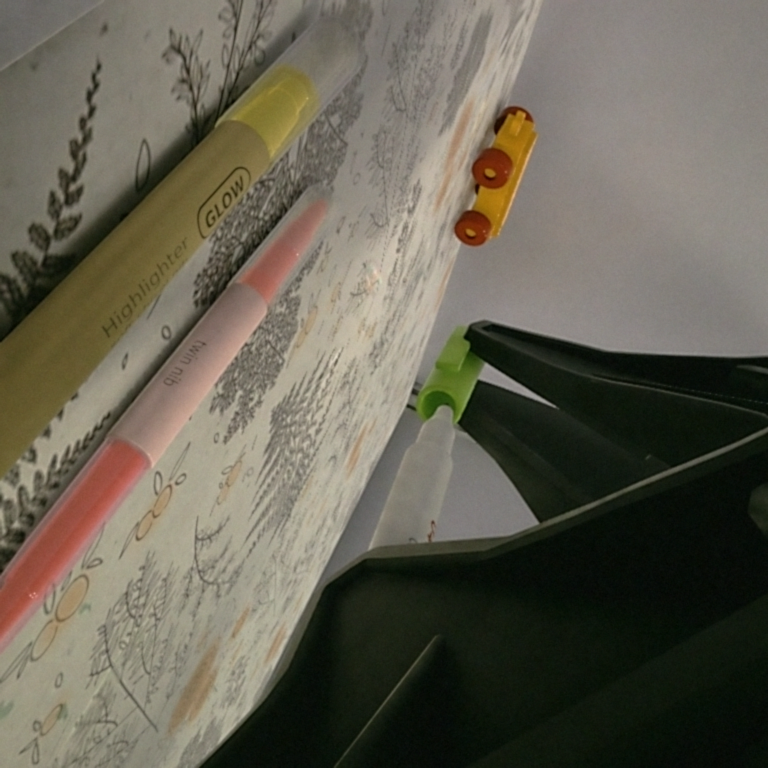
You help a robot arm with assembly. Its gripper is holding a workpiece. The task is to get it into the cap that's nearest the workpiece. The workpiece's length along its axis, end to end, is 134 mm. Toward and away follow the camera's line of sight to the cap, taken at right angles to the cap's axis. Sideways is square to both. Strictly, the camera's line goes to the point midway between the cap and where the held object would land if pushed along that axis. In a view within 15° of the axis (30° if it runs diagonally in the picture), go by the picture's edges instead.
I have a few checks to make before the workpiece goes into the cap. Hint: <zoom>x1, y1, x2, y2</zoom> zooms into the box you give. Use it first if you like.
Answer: <zoom>360, 340, 510, 490</zoom>
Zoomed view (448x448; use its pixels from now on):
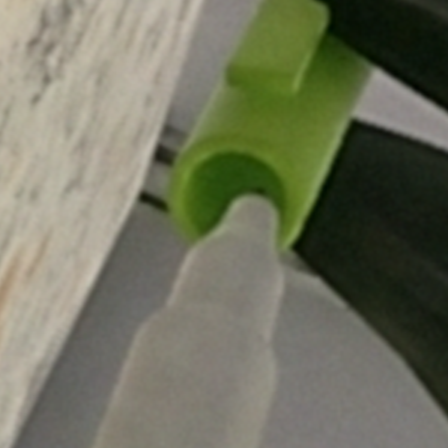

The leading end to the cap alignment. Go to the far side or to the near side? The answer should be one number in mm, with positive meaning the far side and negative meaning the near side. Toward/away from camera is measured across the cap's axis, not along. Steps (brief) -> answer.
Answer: Leading end at (261, 190), cap at (235, 200)
Gap along the axis ≈ 2.8 mm
Pushed straight in, it lands at (268, 177)
Its miss has a component of 35.8 px to the near side
Scale that way ≈ 11.47 px/mm
Offset = 35.8 / 11.47 = 3.1 mm
Final answer: 3.1

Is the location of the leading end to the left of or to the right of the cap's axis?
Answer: Right

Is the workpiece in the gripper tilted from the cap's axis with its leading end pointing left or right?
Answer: Left

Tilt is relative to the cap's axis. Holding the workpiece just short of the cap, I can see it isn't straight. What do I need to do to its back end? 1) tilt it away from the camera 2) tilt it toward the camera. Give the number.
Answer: 2

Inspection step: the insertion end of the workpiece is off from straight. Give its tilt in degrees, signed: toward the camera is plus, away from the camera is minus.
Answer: 7°
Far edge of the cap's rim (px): (213, 242)
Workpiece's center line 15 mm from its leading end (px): (226, 296)
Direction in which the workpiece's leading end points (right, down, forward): [0.24, -0.48, 0.84]
